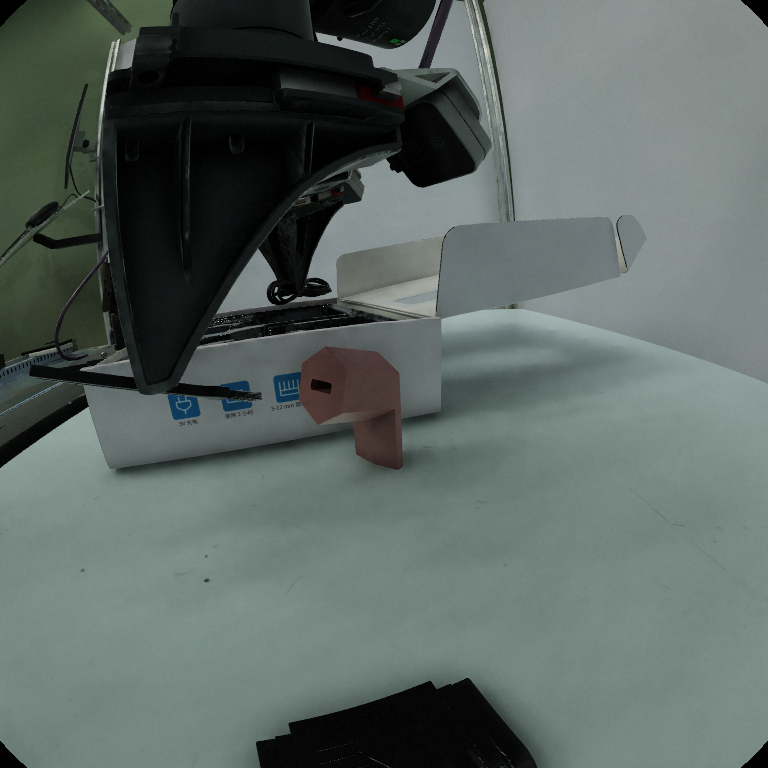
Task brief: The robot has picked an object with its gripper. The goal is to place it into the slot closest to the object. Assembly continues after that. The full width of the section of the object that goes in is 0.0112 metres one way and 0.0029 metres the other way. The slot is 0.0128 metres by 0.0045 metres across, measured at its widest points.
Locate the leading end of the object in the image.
x=258, y=397

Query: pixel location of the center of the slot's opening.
x=320, y=386

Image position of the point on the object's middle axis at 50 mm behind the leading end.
x=116, y=382

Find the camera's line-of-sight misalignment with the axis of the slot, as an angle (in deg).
49°

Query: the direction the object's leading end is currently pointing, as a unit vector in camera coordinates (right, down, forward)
[0.75, 0.11, 0.65]

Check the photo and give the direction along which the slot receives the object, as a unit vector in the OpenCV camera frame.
[0.63, 0.00, 0.77]

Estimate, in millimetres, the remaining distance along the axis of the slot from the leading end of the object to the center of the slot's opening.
28 mm

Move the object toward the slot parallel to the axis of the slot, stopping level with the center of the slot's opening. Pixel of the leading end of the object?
x=317, y=395

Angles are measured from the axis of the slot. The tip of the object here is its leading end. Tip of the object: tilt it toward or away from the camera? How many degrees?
Away, 10°

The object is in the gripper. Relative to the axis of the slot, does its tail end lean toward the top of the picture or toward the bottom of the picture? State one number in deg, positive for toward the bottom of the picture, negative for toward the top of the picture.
-6

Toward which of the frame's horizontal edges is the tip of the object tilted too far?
Toward the bottom edge

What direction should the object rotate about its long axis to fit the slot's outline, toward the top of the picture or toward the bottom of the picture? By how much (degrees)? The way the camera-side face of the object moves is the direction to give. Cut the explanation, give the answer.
down, 15°

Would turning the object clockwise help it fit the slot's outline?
Yes.

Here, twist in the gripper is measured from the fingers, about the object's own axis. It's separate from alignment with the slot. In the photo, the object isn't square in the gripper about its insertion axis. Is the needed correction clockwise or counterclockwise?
Clockwise
